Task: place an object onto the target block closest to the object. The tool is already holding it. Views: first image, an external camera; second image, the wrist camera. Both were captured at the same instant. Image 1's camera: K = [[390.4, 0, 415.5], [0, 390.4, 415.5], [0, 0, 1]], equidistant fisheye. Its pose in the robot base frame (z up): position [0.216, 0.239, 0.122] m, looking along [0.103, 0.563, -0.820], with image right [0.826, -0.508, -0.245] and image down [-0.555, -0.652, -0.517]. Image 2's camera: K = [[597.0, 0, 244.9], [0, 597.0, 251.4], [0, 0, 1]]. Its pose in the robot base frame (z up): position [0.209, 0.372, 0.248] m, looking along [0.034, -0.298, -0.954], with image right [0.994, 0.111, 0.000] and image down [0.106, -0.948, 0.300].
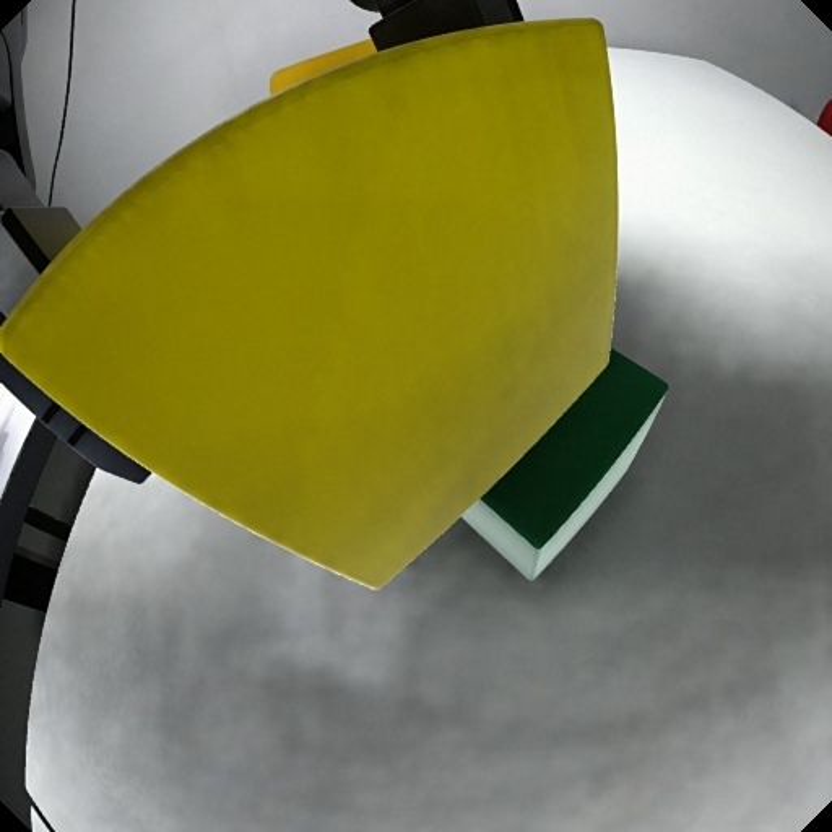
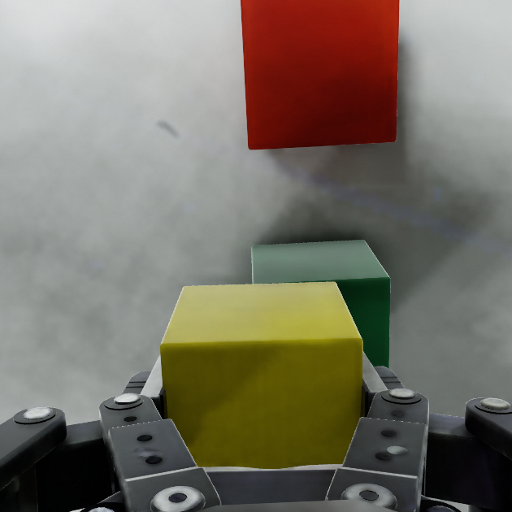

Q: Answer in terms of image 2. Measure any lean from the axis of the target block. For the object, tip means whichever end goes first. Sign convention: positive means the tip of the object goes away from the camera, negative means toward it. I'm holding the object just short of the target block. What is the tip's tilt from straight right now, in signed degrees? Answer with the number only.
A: 4
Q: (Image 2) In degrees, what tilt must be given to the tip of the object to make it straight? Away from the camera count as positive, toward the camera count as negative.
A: -4°
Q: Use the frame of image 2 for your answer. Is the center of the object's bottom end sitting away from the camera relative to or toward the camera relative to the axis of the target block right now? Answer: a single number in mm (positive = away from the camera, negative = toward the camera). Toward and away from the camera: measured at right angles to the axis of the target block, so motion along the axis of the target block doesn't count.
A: -11
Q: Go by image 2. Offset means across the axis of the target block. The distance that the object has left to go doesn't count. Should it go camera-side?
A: No.
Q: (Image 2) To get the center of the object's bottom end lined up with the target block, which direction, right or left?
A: right
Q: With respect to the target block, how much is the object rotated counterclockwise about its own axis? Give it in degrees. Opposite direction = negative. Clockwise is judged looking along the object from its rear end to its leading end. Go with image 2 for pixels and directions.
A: -1
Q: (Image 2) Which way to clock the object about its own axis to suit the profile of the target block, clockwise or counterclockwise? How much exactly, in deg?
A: counterclockwise, 1 degree
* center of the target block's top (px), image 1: [527, 394]
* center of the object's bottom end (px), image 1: [405, 385]
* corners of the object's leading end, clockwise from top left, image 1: [250, 405], [421, 268], [610, 364], [377, 594]
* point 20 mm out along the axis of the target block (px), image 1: [526, 332]
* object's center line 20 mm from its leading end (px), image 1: [359, 298]
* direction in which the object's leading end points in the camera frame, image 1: [0.29, 0.55, 0.78]
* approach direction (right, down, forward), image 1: [0.24, 0.52, 0.82]
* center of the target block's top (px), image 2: [323, 344]
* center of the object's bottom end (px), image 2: [261, 354]
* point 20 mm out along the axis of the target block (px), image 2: [330, 371]
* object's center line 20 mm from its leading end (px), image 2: [262, 381]
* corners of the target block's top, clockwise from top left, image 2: [252, 284], [392, 277], [389, 400], [258, 406]
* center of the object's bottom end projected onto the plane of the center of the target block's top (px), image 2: [259, 327]
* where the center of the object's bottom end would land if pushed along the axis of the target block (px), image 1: [431, 442]
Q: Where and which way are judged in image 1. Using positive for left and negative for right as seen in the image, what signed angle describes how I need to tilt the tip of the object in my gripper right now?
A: 3°
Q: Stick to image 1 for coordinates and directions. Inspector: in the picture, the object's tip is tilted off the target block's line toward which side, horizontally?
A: Right
